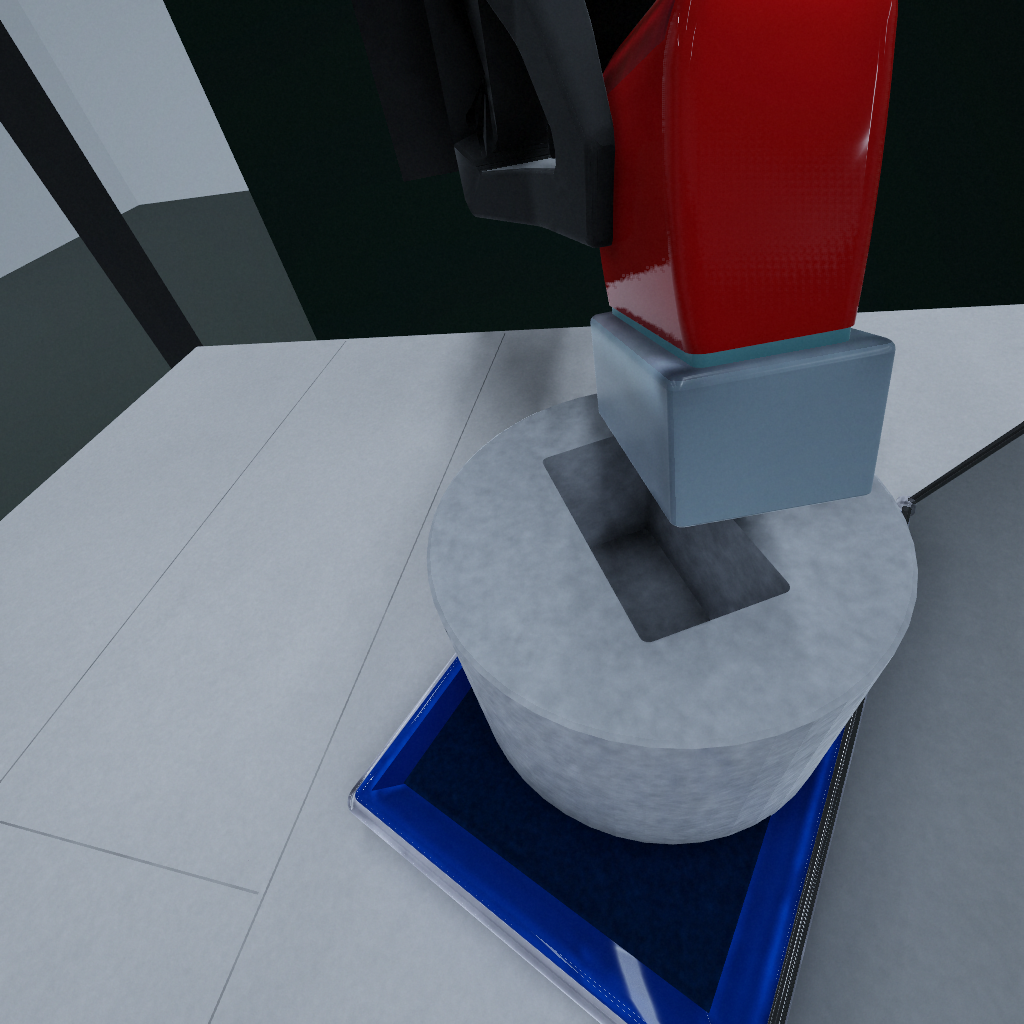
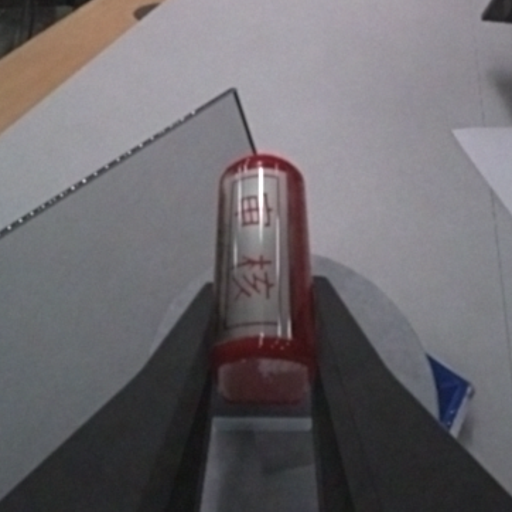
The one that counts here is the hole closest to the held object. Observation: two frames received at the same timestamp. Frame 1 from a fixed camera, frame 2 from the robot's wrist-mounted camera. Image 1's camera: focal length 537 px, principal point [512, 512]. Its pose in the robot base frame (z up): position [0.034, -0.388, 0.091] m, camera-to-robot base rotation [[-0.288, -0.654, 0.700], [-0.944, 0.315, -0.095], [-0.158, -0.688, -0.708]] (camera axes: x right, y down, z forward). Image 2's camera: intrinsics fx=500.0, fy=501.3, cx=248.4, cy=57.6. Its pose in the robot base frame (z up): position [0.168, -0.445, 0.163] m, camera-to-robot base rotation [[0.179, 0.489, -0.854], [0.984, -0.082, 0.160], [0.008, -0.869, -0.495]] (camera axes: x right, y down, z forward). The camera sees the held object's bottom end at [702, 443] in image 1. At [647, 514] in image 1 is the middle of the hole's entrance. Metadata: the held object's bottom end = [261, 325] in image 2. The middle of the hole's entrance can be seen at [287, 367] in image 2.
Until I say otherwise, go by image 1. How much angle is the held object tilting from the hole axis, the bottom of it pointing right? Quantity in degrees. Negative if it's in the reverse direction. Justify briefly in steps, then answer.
Bottom at [702, 443]
30 mm back along its center line: [703, 223]
If it were straight, that would be at [727, 237]
The difference has a component of 23.2 px left
At about 8.89 px/mm, that's 23.2 / 8.89 = 2.6 mm
Its top leans asin(2.6 / 30) = 5° that way, so its bottom points right
So: 5
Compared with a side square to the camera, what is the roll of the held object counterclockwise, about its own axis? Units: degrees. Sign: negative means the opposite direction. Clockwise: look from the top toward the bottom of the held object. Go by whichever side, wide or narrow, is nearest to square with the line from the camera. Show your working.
Across its bottom, its midline runs from [626, 456] to [779, 429]
Square to the camera, that would run from [624, 446] to [788, 439]
So it's rolled about 20° counterclockwise
So: 20
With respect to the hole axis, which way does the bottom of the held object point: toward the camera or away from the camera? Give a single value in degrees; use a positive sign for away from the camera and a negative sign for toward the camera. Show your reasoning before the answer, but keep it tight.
If it were straight, the held object would be seen about 51° from end-on
It's seen about 67° from end-on
Its top leans 67 - 51 = 16° away from the camera, so its bottom points toward the camera
So: -16
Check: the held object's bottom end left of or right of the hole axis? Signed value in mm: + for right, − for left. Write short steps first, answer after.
Bottom at [702, 443], hole at [647, 514]
Gap along the axis ≈ 15.9 mm
Pushed straight in, it lands at [694, 514]
Its miss has a component of 46.7 px right
Scale that way ≈ 5.95 px/mm
Offset = 46.7 / 5.95 = 7.8 mm
So: 7.8
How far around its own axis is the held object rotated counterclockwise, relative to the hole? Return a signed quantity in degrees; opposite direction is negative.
-11
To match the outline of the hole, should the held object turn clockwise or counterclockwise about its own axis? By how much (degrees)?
counterclockwise, 11 degrees
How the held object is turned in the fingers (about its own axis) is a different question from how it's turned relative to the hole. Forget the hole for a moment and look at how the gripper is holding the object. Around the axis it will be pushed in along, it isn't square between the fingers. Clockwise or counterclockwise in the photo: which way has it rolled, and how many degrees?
counterclockwise, 3 degrees
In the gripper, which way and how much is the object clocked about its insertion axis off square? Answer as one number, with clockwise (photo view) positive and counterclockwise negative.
-3°
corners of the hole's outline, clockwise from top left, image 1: [540, 459], [650, 424], [794, 589], [643, 645]
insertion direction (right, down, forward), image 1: [0.16, 0.69, 0.71]
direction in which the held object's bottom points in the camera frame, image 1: [0.17, 0.86, 0.48]
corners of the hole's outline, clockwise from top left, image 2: [232, 300], [306, 287], [359, 454], [261, 475]
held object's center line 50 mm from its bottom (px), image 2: [263, 247]
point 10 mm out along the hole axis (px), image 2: [289, 346]
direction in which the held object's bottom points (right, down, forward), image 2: [0.01, 0.69, 0.72]
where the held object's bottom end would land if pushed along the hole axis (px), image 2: [260, 359]
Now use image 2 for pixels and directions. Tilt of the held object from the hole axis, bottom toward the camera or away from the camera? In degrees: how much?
away, 17 degrees
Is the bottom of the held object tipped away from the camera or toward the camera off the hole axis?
away
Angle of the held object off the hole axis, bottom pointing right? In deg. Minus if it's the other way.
-1
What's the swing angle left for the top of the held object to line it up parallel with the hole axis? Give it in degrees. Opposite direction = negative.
1
